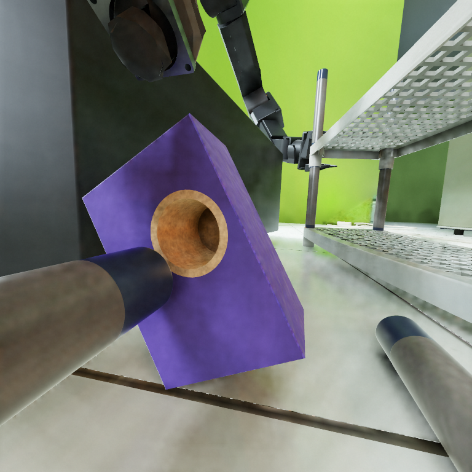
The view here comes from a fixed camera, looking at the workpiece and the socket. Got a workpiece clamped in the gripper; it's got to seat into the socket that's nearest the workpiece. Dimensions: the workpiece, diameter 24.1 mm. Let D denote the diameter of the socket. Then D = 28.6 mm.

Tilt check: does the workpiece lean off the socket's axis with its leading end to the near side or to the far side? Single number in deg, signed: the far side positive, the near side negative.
3
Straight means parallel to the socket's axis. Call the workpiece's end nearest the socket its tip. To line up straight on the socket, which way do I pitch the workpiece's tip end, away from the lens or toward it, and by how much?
Toward the lens, 3°
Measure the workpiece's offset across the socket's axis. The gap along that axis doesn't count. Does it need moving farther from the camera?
No.
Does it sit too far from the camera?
Yes.
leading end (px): (144, 278)
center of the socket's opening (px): (186, 234)
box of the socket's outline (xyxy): [157, 198, 219, 269]
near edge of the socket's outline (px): (217, 224)
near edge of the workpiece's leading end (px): (171, 271)
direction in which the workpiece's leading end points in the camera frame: [0.25, -0.11, 0.96]
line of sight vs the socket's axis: 32°
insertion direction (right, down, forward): [0.31, -0.10, 0.95]
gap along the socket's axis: 0.0123 m
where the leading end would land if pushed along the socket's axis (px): (166, 269)
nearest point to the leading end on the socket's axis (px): (167, 237)
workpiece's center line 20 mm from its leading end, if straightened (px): (90, 300)
